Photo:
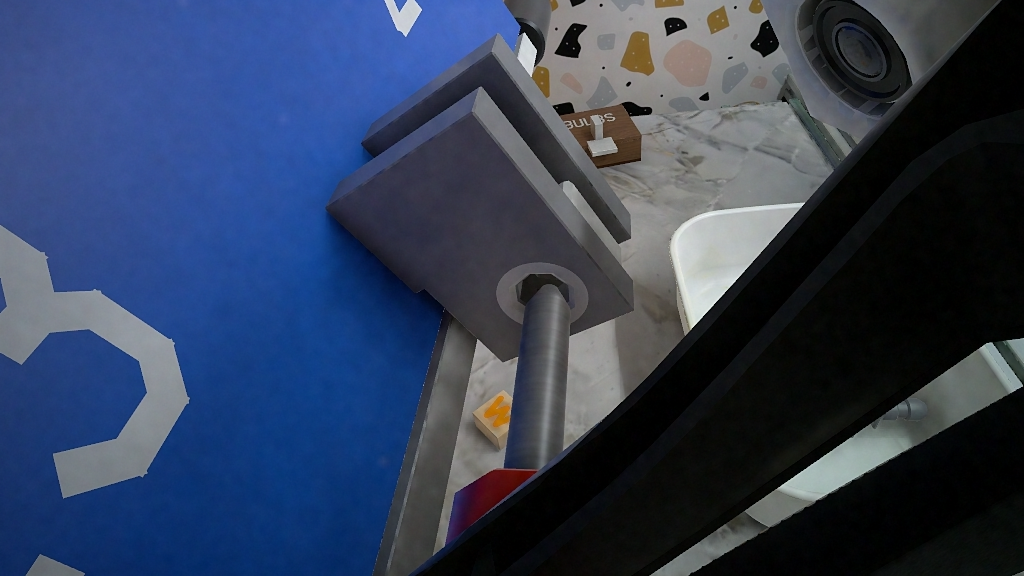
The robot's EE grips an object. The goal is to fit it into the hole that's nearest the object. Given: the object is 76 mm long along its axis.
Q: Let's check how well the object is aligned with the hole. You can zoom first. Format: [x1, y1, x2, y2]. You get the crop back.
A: [370, 170, 730, 530]
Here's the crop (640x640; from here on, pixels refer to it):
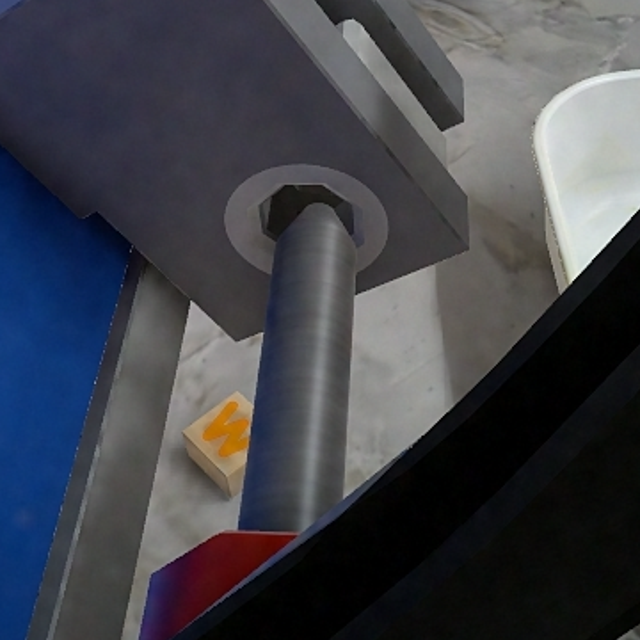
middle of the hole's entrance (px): [305, 226]
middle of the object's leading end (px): [319, 212]
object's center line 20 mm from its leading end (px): [302, 390]
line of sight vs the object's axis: 42 degrees
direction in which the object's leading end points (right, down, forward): [0.11, -0.67, 0.74]
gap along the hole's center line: 0.006 m
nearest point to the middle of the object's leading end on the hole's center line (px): [300, 272]
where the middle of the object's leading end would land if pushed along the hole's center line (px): [324, 166]

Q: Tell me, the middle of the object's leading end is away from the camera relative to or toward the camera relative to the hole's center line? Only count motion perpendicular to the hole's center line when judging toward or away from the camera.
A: toward

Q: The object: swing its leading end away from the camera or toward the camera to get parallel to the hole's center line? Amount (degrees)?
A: 1 degree toward

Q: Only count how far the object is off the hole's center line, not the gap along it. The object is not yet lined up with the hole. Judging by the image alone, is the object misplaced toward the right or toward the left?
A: Toward the right

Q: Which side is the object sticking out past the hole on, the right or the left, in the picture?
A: right

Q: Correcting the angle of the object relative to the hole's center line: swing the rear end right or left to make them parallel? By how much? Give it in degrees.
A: 0 degrees
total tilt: 1 degree
